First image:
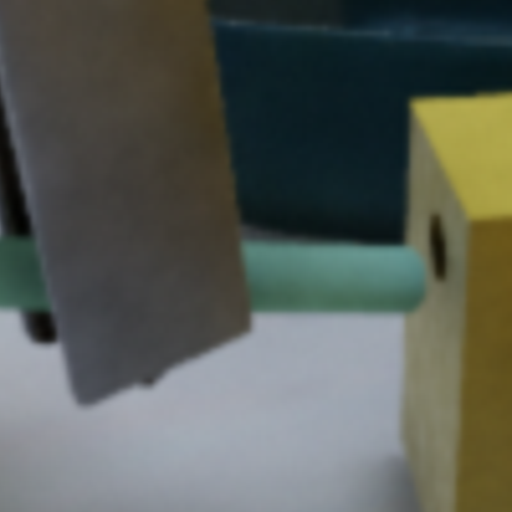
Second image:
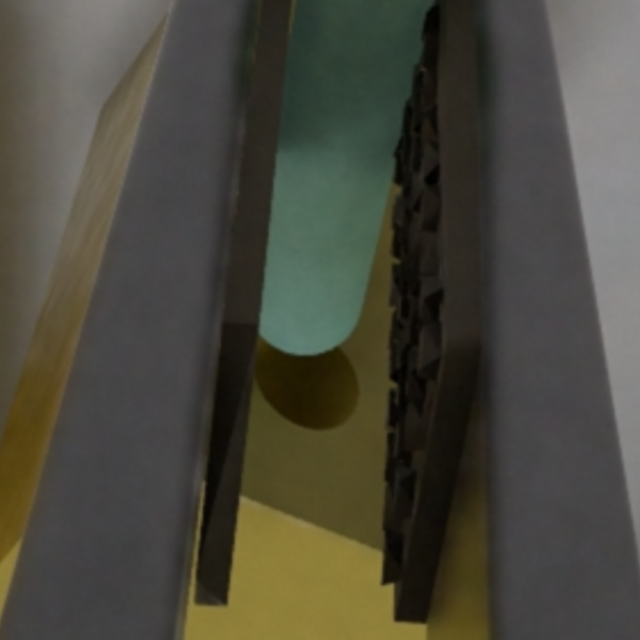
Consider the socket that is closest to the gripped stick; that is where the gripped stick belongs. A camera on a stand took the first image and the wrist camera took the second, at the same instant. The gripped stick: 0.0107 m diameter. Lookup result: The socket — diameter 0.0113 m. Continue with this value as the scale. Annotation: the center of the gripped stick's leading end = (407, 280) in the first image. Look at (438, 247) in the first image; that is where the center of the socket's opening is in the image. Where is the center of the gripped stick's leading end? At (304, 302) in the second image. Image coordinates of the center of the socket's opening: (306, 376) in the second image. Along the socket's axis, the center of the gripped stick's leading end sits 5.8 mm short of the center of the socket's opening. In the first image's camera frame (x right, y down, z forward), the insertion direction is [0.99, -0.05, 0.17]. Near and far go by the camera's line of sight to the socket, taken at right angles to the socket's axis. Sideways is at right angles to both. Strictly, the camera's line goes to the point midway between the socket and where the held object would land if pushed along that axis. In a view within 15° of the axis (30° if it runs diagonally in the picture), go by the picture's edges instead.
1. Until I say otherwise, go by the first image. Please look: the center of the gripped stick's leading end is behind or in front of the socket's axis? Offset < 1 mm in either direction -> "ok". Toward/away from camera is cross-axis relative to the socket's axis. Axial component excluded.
In front

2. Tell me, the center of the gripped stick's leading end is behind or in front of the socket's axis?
In front

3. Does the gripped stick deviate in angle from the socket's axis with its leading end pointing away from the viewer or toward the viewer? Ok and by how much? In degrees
Away, 27°

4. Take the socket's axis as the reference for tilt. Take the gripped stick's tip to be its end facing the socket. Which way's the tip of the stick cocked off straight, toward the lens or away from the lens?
Away

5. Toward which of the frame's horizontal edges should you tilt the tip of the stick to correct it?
Toward the top edge
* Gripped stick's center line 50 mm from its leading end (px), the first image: (123, 275)
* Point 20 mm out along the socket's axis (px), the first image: (317, 257)
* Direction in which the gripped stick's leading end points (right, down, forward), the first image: [0.81, 0.14, 0.57]
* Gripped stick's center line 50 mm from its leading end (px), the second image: (353, 56)
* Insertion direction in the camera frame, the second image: [-0.52, 0.62, 0.58]
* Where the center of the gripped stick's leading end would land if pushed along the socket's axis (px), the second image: (276, 334)
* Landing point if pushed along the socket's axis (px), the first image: (442, 277)

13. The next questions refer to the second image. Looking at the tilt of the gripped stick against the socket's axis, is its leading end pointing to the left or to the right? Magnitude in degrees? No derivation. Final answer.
Right, 10°
